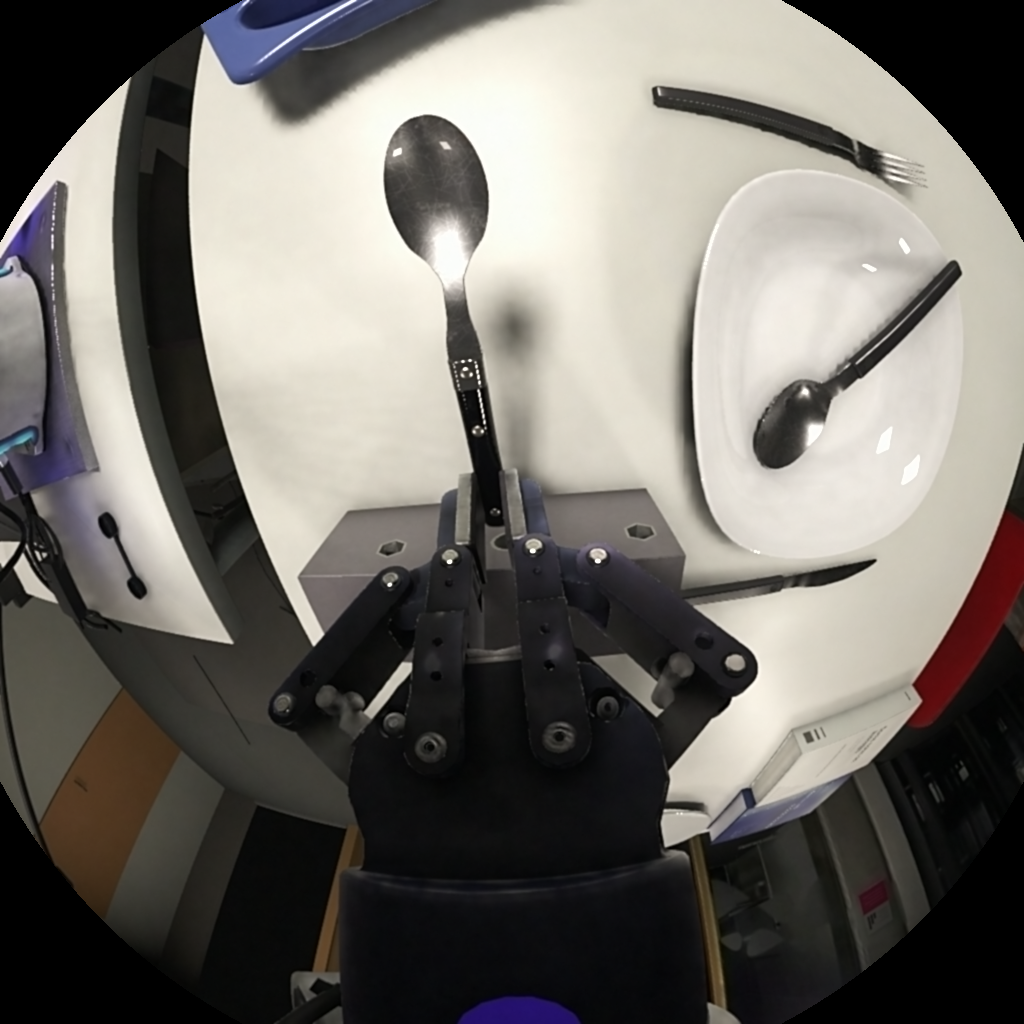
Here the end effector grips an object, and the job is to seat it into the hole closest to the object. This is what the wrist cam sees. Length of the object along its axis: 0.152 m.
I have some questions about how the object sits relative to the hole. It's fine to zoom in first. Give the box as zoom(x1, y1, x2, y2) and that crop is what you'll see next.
zoom(400, 360, 630, 590)
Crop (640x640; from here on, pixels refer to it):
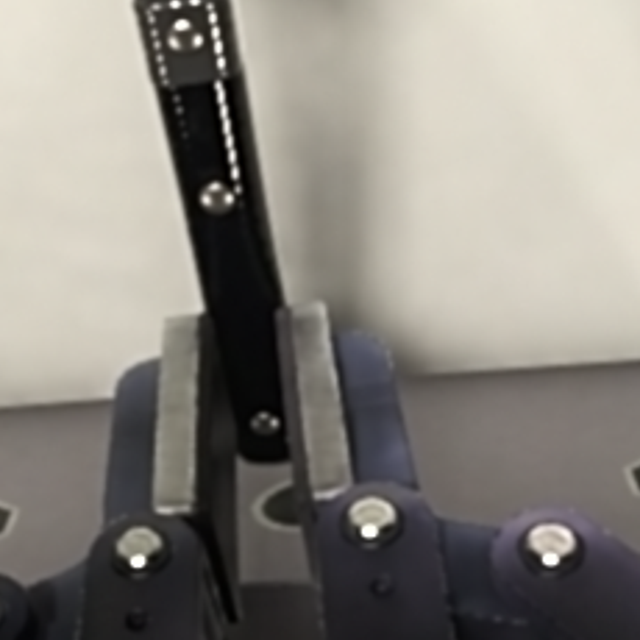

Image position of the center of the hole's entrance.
(314, 503)

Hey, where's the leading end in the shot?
(276, 458)

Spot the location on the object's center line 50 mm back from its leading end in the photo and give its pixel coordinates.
(222, 193)

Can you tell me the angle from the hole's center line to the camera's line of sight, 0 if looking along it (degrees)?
58 deg

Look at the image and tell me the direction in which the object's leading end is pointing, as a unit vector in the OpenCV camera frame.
[0.11, 0.68, 0.72]

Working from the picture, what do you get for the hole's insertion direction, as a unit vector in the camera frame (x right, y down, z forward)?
[0.10, 0.88, 0.46]

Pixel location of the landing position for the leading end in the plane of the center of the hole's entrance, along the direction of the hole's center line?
(285, 521)

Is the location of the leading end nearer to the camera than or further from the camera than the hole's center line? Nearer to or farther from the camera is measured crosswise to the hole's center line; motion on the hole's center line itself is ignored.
Nearer

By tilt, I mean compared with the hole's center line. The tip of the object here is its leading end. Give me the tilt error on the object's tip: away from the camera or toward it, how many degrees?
Away from the camera, 19°

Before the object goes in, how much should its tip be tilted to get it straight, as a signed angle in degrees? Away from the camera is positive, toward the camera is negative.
-19°

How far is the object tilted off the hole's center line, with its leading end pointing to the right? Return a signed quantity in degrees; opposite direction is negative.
3

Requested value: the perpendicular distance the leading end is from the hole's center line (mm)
6.7 mm
